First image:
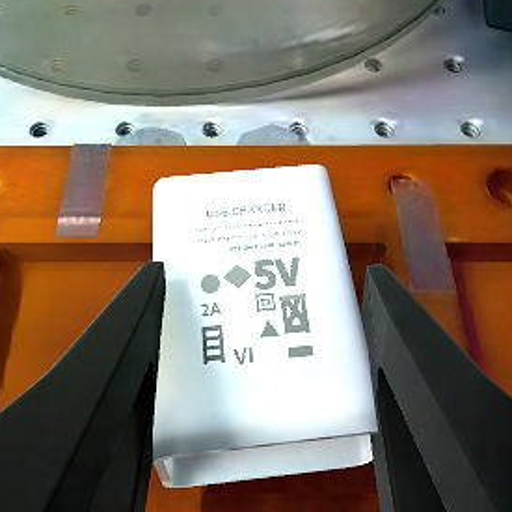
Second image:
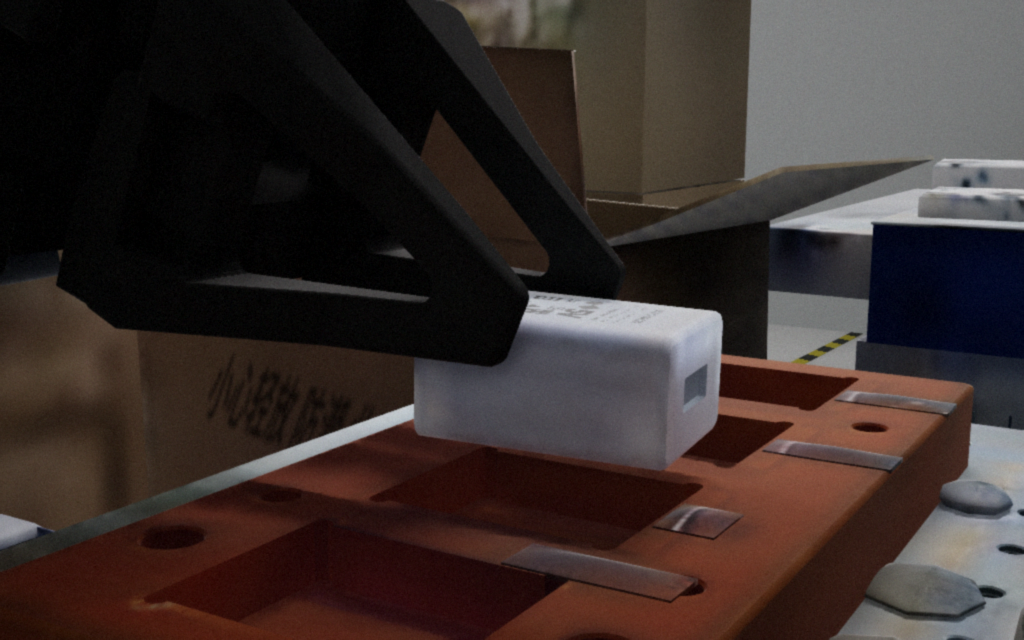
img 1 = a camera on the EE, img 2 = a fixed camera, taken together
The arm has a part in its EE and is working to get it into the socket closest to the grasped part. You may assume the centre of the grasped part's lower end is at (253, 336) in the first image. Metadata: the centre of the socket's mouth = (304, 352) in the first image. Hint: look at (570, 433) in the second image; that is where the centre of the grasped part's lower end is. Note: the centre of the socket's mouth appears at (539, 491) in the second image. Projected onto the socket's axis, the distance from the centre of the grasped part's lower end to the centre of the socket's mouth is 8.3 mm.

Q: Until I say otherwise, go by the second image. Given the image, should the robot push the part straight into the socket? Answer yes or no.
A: No. Roll the part 6° clockwise, as seen from its rear end. Move the part 5 mm left and 9 mm to the near side. Then push it straight in.

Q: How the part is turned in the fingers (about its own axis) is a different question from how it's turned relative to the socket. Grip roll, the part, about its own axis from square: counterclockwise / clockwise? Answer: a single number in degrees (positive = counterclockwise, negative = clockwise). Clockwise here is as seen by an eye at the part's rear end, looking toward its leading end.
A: 7
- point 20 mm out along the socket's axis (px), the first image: (312, 315)
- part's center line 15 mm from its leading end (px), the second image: (572, 352)
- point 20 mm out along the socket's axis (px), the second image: (540, 380)
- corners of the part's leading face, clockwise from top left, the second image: (415, 439), (496, 398), (718, 427), (662, 476)
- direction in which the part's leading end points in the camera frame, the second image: [-0.01, 0.98, 0.19]
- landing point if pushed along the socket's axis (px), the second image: (569, 477)
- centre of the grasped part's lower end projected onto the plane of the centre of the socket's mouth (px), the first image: (252, 350)

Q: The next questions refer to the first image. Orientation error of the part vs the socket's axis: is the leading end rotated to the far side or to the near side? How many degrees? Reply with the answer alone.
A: 1° to the near side
